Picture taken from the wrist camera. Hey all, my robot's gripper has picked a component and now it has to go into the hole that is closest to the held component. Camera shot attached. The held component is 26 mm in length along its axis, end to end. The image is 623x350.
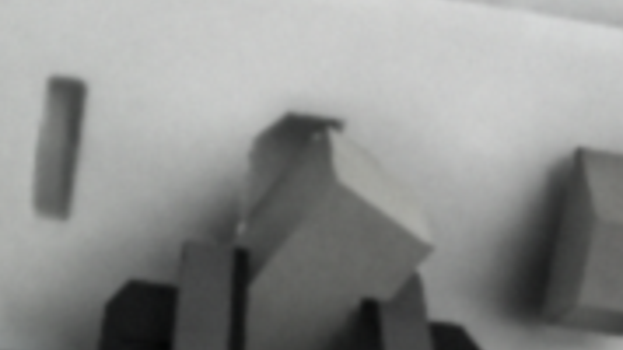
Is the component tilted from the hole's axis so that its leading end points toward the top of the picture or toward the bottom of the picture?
up

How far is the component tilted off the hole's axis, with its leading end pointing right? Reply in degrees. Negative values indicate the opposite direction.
-1

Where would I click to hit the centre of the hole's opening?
(288, 193)

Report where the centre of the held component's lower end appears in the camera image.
(308, 195)

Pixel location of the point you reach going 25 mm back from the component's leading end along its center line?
(320, 288)

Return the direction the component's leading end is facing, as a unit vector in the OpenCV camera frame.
[-0.08, -0.42, 0.90]

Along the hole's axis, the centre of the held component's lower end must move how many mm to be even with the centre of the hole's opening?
Hard to tell from nearly end-on: about 0 to 9 mm. A side view would settle it.

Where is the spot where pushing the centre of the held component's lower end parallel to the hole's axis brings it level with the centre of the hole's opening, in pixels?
(306, 188)

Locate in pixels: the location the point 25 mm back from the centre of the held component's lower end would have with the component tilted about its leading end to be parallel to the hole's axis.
(317, 236)

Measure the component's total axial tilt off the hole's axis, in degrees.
13 deg
